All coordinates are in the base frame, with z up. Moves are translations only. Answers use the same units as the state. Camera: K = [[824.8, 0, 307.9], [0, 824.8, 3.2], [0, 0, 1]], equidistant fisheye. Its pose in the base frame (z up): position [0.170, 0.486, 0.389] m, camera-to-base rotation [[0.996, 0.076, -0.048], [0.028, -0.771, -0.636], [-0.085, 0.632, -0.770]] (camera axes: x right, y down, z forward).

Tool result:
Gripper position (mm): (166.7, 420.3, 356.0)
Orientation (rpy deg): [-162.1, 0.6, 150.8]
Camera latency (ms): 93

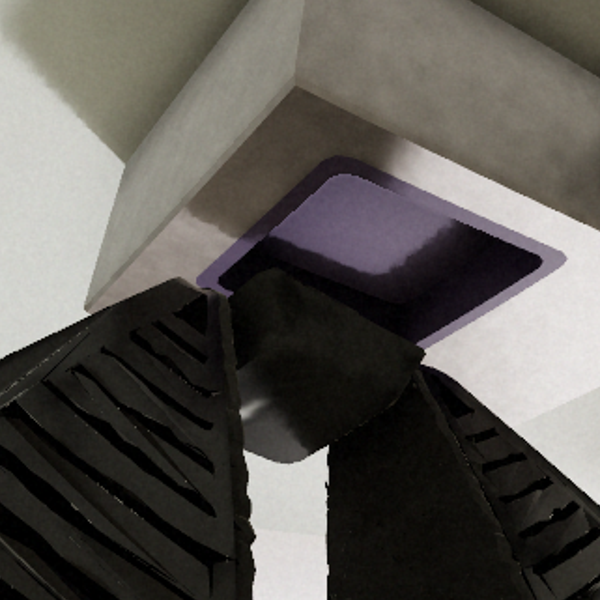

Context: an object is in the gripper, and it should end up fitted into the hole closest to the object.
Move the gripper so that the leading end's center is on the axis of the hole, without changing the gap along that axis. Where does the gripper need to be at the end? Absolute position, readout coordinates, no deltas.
(175.1, 418.2, 356.0)
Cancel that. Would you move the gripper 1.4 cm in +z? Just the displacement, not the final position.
(0.0, 0.0, 14.0)
